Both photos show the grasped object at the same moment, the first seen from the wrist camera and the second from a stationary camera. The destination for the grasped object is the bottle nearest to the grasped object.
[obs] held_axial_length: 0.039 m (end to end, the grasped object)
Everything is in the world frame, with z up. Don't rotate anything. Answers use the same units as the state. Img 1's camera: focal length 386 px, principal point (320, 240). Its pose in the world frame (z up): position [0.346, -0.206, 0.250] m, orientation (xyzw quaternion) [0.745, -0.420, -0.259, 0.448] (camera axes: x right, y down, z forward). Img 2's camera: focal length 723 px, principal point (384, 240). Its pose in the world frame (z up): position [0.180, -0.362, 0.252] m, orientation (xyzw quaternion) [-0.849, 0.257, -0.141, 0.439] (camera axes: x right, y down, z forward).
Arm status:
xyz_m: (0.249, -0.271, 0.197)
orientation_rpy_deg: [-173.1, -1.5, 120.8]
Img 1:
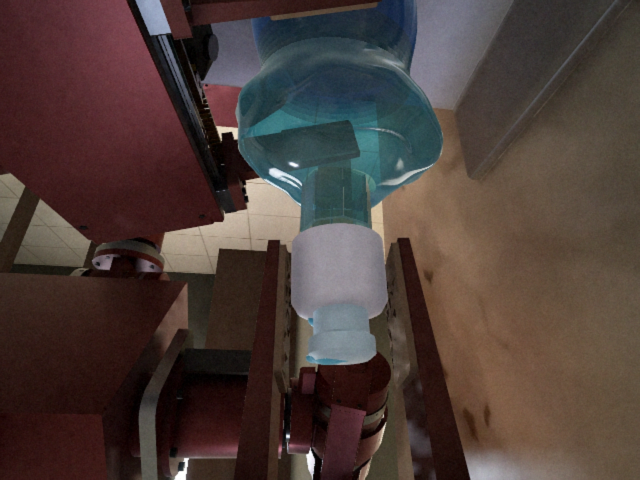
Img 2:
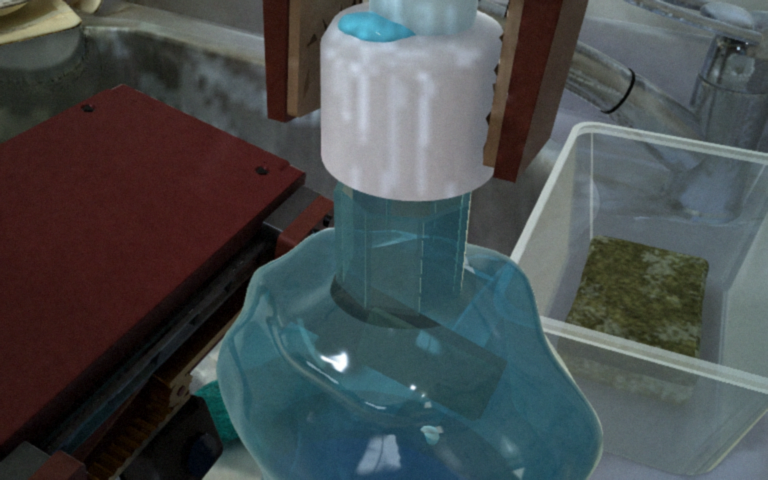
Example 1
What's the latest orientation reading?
[-173.1, -1.5, 120.8]
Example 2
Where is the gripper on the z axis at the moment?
0.197
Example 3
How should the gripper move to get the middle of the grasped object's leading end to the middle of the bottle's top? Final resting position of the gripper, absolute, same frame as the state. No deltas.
(0.248, -0.272, 0.192)
